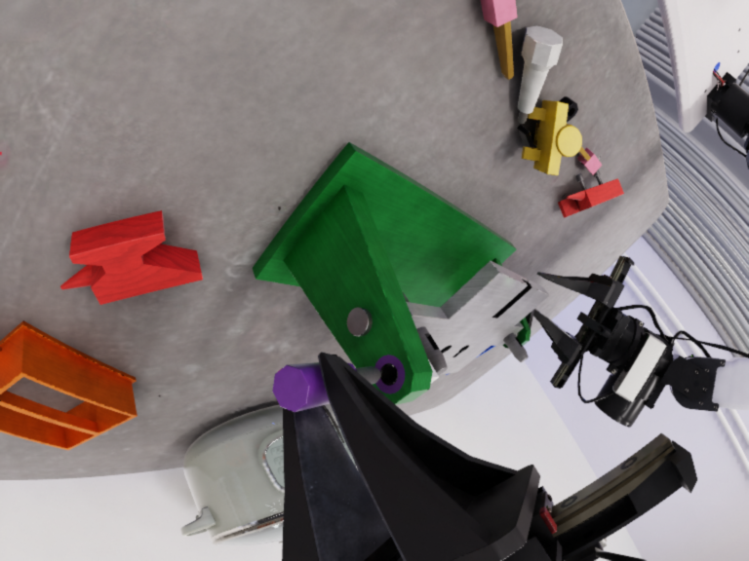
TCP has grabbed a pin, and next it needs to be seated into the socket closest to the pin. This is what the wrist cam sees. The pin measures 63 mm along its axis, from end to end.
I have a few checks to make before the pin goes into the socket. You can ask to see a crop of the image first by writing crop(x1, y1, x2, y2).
crop(330, 330, 430, 430)
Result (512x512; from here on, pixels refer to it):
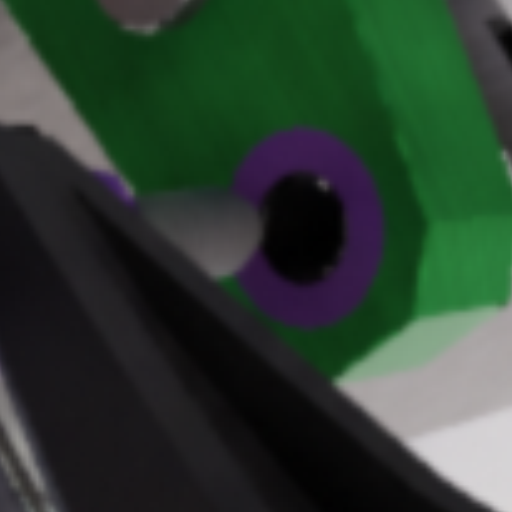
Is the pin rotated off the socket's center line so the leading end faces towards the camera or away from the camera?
away
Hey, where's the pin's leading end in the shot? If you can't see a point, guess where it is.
[232, 228]
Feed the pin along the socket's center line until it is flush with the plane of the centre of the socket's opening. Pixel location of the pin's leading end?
[263, 225]
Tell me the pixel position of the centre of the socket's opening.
[302, 228]
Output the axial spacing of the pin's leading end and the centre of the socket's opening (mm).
4.3 mm
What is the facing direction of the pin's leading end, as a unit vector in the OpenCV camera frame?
[0.42, 0.15, 0.90]
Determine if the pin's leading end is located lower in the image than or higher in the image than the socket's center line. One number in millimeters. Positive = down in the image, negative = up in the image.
-0.5
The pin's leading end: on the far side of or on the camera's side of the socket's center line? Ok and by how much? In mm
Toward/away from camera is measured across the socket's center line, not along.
far side, 4.5 mm
